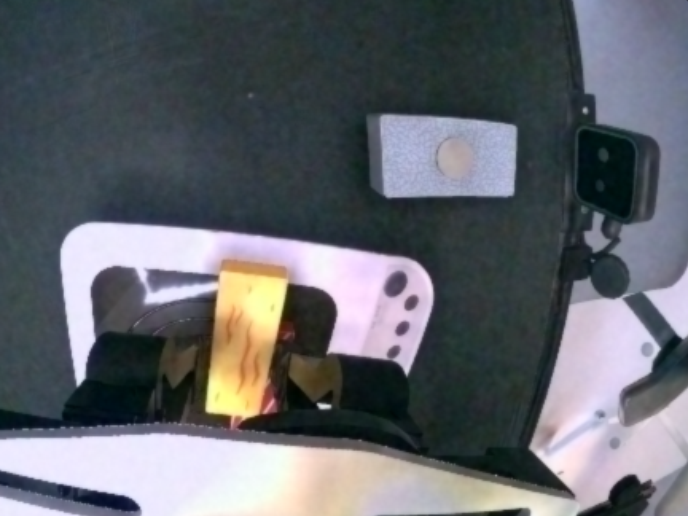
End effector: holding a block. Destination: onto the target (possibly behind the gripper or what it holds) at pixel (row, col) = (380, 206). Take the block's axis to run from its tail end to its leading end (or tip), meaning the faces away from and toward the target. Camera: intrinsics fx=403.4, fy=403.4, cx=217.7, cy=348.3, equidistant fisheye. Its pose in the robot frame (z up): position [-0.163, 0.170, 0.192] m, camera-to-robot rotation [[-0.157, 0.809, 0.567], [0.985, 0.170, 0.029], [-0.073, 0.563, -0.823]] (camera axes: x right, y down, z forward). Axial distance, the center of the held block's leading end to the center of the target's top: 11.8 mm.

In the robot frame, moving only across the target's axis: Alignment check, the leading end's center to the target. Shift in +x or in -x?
+x
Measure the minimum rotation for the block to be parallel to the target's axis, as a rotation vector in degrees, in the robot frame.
[0, -5, 0]
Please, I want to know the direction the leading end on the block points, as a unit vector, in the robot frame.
[-0.08, 0.00, -1.00]
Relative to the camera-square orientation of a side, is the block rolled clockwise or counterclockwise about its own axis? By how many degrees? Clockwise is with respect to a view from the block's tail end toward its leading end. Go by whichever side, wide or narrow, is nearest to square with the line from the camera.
Clockwise, 4°
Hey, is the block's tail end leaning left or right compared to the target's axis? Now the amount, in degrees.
0°
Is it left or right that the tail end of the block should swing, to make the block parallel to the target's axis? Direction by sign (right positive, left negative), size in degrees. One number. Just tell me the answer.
0
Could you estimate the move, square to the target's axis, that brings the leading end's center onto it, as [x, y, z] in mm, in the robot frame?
[35.1, -11.7, 0.0]
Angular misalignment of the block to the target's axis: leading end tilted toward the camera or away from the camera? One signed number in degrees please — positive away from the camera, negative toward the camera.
-5
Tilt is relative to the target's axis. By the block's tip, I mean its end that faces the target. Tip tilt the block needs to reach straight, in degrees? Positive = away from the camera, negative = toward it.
+5°
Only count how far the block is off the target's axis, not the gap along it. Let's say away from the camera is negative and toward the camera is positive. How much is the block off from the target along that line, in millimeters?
+34 mm
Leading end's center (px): (242, 339)
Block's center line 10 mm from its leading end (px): (241, 354)
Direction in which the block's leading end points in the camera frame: [0.08, -0.63, 0.77]
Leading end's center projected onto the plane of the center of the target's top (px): (243, 325)
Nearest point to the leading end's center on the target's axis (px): (204, 395)
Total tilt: 5°
